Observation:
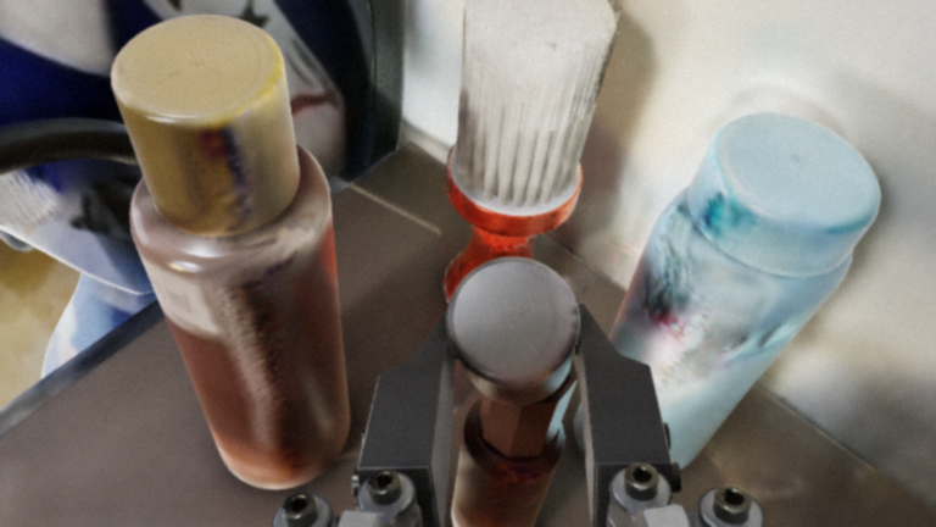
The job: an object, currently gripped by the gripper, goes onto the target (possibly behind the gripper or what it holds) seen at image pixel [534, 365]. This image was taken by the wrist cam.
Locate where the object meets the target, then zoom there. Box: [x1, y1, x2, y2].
[360, 210, 670, 520]
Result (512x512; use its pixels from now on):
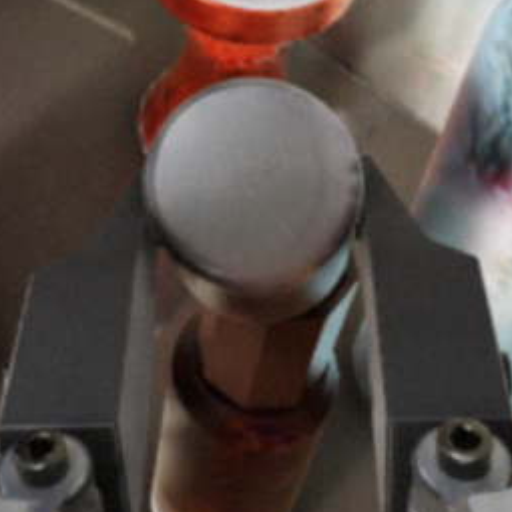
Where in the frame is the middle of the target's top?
(287, 257)
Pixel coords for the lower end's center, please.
(259, 232)
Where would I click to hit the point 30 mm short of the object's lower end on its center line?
(250, 189)
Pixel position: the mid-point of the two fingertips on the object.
(253, 163)
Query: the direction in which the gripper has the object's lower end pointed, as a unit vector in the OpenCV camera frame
[0.10, 0.31, 0.95]
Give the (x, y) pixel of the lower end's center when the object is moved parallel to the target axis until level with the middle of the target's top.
(254, 251)
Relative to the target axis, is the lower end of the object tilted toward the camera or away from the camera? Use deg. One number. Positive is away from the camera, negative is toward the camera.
22
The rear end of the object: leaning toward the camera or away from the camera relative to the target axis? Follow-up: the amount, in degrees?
toward, 22°
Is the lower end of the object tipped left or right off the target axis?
right
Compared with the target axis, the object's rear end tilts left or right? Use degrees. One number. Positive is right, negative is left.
-4
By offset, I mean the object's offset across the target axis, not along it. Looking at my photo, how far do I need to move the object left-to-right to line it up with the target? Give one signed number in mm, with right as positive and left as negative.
+5.4 mm
